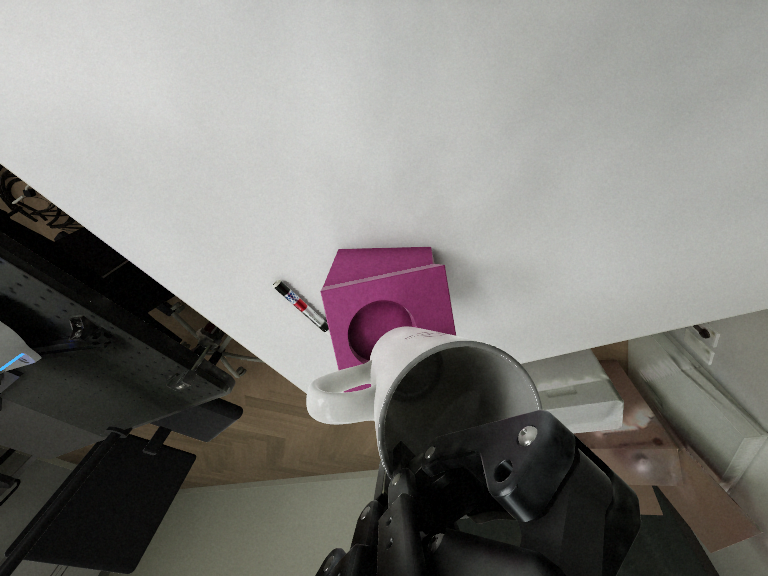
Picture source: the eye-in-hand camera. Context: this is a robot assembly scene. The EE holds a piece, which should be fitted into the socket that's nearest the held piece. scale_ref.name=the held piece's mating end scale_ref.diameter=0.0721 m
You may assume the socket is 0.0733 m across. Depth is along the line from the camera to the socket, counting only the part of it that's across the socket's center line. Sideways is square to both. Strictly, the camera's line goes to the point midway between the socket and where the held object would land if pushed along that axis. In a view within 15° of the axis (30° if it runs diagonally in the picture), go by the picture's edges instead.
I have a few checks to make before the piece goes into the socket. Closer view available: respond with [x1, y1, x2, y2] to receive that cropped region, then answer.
[260, 260, 560, 560]
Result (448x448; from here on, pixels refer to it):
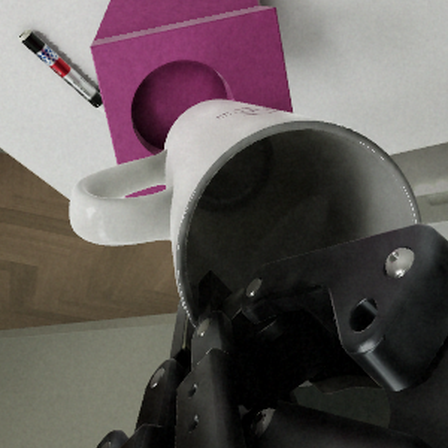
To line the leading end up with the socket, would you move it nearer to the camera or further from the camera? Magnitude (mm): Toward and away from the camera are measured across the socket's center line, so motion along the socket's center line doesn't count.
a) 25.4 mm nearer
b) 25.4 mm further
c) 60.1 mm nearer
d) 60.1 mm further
a
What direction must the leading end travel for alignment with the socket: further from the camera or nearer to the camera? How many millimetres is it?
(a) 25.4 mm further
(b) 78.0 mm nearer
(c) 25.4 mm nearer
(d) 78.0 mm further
c
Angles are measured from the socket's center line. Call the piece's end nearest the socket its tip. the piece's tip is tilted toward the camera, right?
no
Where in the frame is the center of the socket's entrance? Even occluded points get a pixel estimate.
(183, 111)
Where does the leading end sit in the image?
(218, 154)
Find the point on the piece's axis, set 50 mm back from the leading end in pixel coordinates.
(240, 178)
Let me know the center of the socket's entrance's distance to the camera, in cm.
28.6 cm
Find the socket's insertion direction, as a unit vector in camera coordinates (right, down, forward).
[-0.16, -0.11, 0.98]
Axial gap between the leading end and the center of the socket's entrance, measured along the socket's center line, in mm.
Hard to tell from this far: roughly 22 to 52 mm. A closer look would settle it.
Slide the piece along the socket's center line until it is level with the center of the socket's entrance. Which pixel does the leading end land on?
(207, 137)
